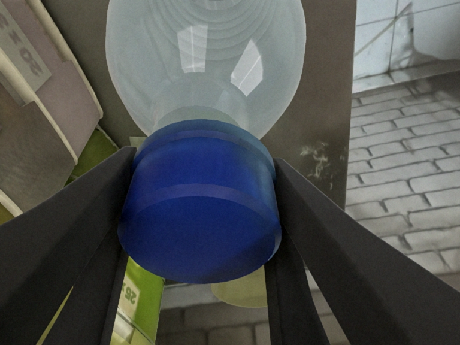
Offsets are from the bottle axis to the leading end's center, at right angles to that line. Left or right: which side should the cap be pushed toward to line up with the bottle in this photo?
left
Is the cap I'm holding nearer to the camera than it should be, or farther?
It's farther than it should be.
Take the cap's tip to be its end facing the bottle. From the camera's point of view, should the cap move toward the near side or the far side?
Toward the near side.
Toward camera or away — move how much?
2 mm toward the camera.
